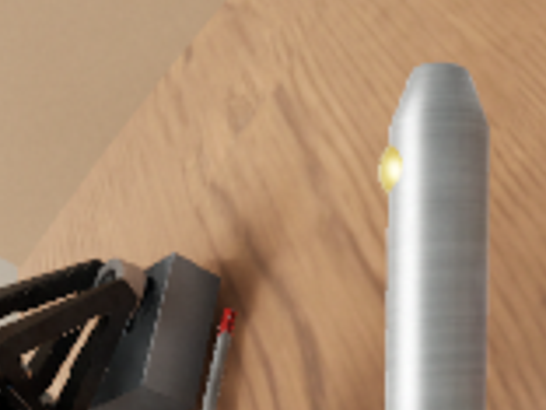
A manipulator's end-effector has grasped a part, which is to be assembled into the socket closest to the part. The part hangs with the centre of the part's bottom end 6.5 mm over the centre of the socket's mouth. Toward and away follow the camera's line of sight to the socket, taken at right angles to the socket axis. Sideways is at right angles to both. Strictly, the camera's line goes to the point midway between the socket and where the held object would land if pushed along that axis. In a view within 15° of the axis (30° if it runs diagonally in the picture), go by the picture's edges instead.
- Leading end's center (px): (128,293)
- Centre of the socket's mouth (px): (138,304)
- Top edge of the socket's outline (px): (152,277)
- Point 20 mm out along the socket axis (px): (106,288)
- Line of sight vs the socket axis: 66°
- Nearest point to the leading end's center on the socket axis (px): (127,299)
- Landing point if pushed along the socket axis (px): (139,299)
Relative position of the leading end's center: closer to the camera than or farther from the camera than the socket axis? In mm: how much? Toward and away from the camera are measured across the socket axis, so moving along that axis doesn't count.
Can't tell exactly from this view: somewhere between 2.0 mm closer and 17.0 mm farther. A closer look or another angle would help.
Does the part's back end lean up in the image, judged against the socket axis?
No
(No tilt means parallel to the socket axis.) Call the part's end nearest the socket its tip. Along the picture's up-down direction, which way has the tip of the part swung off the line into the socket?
Upward
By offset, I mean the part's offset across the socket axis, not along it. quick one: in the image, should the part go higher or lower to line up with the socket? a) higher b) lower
b
